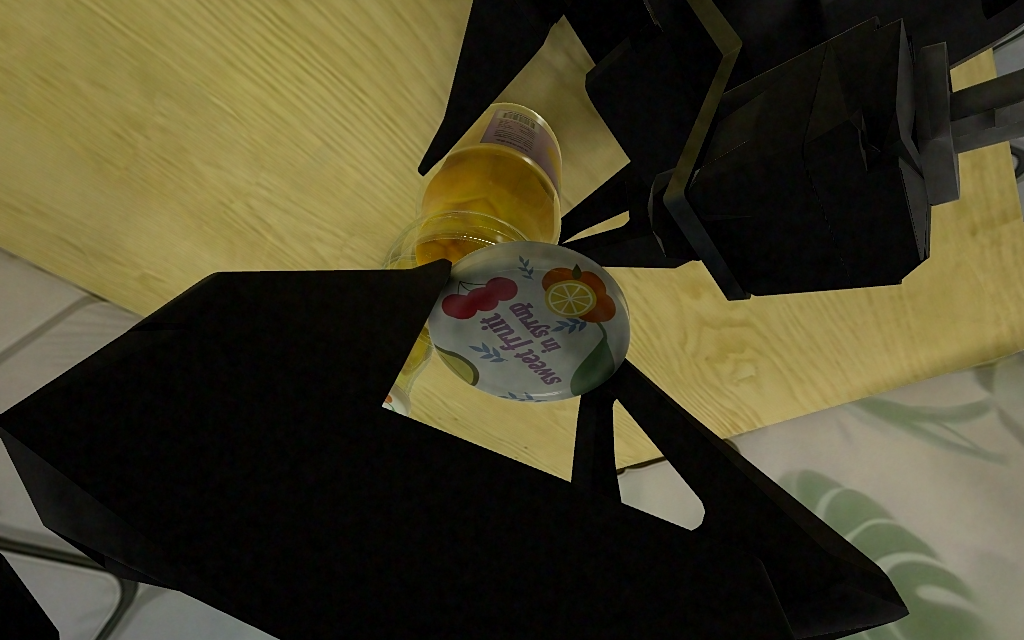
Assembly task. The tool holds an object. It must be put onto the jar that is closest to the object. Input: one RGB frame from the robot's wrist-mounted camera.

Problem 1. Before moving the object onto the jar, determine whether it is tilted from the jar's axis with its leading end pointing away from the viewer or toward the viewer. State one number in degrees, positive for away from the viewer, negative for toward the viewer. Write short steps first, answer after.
Leading end at (528, 325)
10 mm back along its center line: (525, 349)
If it were straight, that would be at (525, 349)
The difference has a component of 0.4 px toward the viewer
At about 2.35 px/mm, that's 0.4 / 2.35 = 0.2 mm
Its tail end leans asin(0.2 / 10) = 1° that way, so its leading end points away from the viewer
Answer: 1
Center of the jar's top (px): (463, 305)
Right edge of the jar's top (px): (544, 321)
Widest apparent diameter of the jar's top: 169 px
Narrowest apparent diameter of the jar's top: 122 px
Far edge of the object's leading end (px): (511, 383)
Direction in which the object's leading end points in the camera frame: [0.11, -0.67, 0.73]
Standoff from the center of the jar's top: 6.7 mm
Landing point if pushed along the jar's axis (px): (529, 310)
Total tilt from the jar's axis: 1 deg
